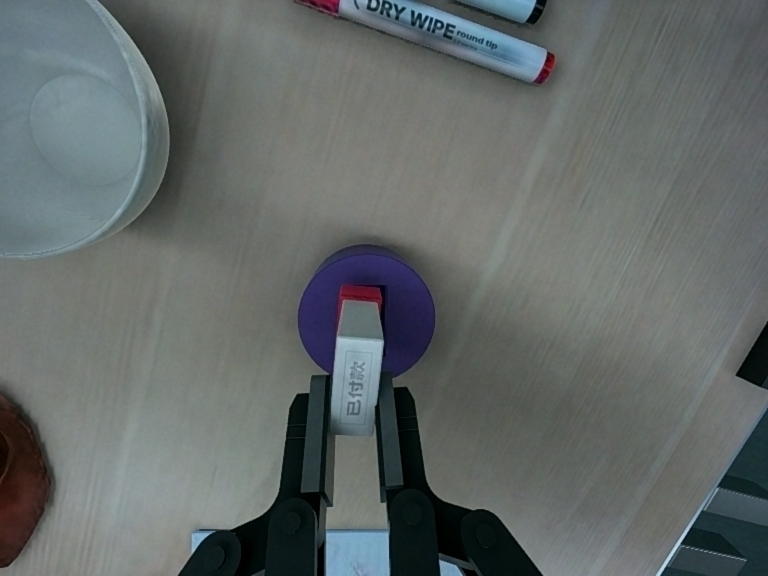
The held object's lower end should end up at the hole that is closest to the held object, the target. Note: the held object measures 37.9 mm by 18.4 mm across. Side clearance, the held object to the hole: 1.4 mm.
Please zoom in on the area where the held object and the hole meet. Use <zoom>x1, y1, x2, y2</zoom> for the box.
<zoom>210, 230, 450, 470</zoom>
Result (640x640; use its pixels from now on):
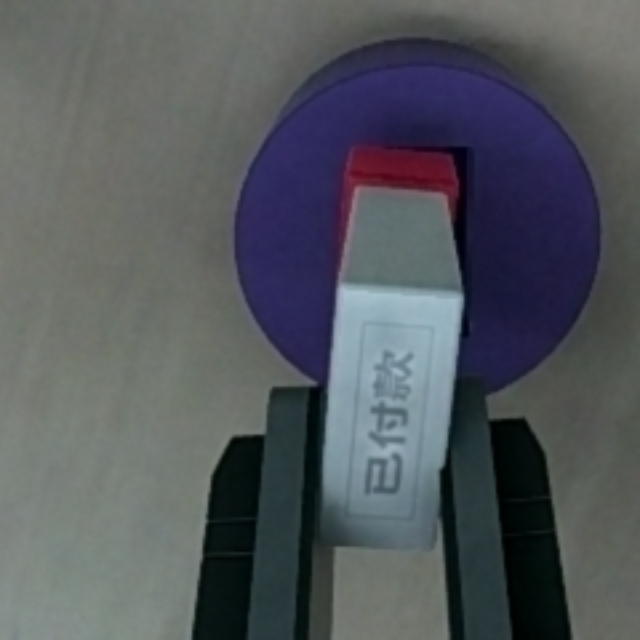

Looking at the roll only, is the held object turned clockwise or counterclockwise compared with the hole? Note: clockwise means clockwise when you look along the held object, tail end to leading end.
clockwise

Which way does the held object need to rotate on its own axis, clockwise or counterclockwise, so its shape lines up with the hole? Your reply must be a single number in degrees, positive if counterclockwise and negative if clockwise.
+6

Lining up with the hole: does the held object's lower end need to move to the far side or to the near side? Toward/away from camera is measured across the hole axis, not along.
far side

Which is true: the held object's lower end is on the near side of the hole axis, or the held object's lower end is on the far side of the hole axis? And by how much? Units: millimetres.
4.8 mm to the near side

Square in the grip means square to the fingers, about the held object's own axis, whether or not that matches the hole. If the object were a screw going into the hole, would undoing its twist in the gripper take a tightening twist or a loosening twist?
It would take a loosening twist of 8 degrees.

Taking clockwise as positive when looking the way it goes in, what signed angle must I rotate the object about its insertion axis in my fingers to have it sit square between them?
-8°

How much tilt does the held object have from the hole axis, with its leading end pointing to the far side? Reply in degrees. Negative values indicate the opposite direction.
+1
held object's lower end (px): [392, 247]
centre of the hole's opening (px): [420, 245]
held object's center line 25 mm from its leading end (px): [391, 297]
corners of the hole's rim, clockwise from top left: [366, 147], [474, 146], [471, 337], [368, 339]
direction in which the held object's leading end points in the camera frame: [-0.06, -0.22, 0.97]
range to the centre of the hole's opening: 19.4 cm
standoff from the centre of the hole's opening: 13.9 mm
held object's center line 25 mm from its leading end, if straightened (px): [393, 300]
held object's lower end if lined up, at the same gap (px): [422, 270]
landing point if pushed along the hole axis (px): [392, 224]
